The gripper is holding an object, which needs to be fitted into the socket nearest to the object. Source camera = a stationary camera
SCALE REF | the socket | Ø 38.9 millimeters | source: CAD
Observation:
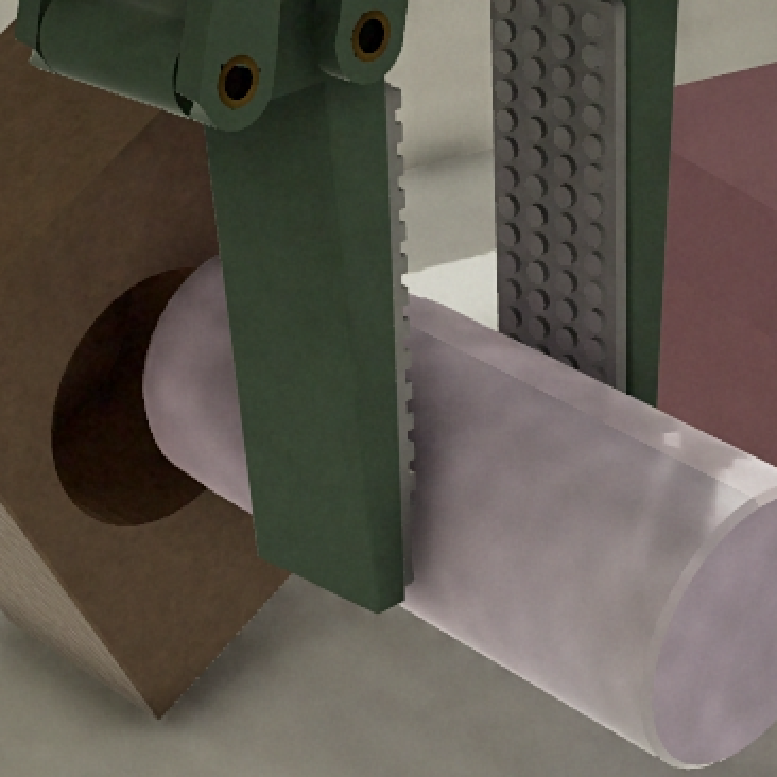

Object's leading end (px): (229, 349)
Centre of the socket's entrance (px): (160, 398)
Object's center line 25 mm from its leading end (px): (350, 414)
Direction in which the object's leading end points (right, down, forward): [-0.67, -0.37, 0.65]
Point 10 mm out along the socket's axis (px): (206, 423)
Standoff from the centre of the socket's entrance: 1.7 mm
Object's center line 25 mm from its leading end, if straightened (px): (348, 410)
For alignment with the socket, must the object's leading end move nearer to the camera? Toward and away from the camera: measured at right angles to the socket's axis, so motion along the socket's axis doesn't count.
Yes
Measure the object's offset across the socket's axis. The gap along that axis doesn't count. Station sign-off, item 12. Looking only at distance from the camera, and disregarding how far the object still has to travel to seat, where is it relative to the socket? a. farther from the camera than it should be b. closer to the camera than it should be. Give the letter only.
a
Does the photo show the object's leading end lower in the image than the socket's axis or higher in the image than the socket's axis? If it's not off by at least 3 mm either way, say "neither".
Higher
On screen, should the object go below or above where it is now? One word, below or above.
below
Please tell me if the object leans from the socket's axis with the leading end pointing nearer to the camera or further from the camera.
Nearer
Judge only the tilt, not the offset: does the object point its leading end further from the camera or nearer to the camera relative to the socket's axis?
Nearer
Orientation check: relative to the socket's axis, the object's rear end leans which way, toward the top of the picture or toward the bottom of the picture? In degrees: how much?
1° down
